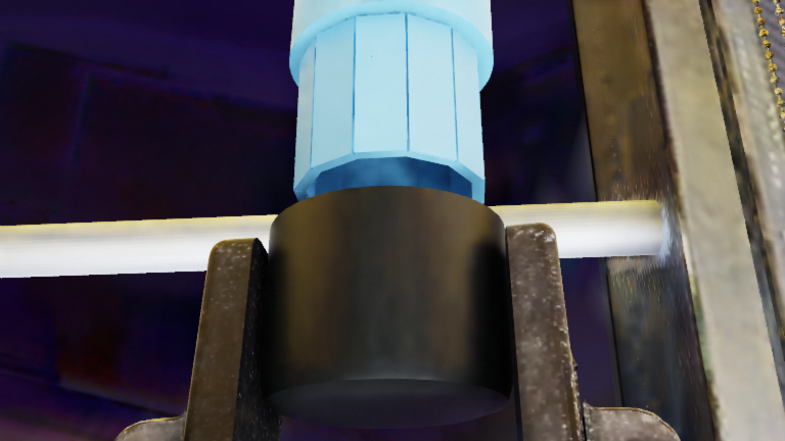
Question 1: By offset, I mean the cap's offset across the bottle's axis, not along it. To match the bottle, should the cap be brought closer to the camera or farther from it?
Farther
